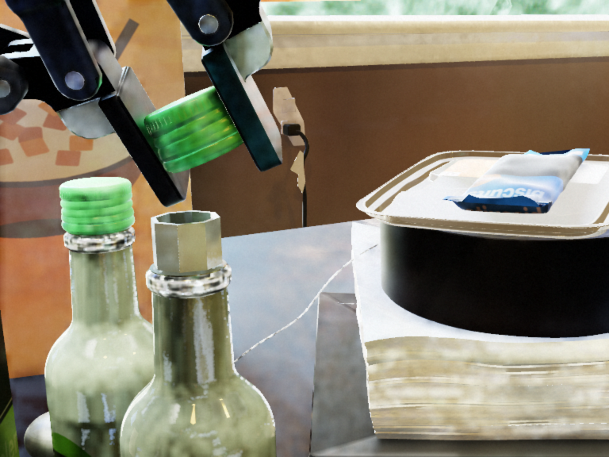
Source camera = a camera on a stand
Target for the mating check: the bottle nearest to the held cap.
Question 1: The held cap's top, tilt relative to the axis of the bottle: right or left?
left
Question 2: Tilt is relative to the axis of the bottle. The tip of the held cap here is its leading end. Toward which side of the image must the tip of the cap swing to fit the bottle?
Left
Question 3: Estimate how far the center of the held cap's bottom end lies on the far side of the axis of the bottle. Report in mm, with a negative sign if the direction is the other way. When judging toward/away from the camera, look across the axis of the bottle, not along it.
-6.5
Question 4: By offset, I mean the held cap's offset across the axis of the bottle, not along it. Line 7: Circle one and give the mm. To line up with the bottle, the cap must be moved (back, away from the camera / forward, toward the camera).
Back, away from the camera, 6.5 mm
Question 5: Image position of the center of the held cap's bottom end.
x=209, y=156
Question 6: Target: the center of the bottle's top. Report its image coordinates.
x=185, y=217
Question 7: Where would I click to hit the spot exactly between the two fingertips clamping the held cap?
x=223, y=171
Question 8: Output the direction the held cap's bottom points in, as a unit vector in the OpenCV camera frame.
[0.39, 0.89, 0.23]
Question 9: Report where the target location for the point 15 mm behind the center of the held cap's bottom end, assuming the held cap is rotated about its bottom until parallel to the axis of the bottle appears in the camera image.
x=206, y=102
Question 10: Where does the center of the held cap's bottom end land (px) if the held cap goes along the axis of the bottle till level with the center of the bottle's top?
x=212, y=220
